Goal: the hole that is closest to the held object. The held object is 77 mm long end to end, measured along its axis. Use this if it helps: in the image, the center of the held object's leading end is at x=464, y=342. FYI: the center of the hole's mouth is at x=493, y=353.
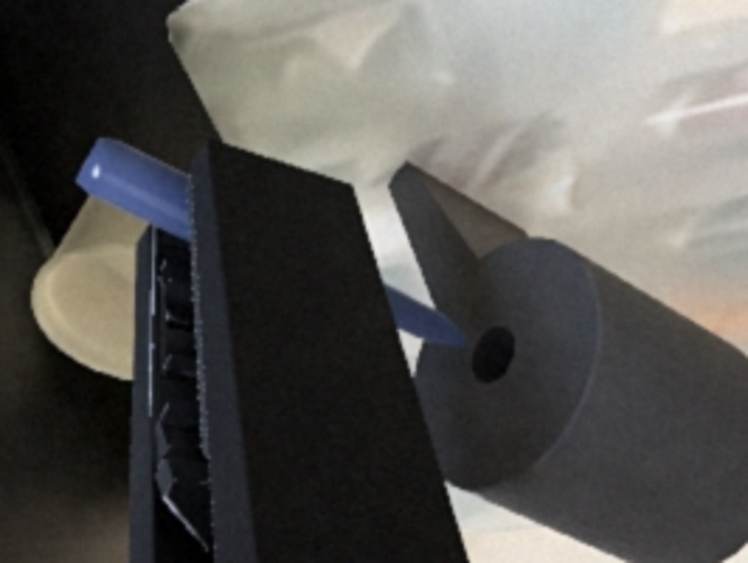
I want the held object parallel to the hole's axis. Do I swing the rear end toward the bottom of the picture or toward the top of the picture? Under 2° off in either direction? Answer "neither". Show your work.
Leading end at x=464, y=342
50 mm back along its center line: x=235, y=231
If it were straight, that would be at x=239, y=226
The difference has a component of 6.2 px toward the bottom of the picture
At about 5.91 px/mm, that's 6.2 / 5.91 = 1.0 mm
Its rear end leans asin(1.0 / 50) = 1° that way, so its leading end points toward the top of the picture
Answer: neither
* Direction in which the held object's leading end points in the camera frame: [0.85, 0.45, 0.27]
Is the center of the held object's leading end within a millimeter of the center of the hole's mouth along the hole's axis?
No
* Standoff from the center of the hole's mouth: 5.7 mm
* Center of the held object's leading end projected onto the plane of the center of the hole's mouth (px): x=487, y=354
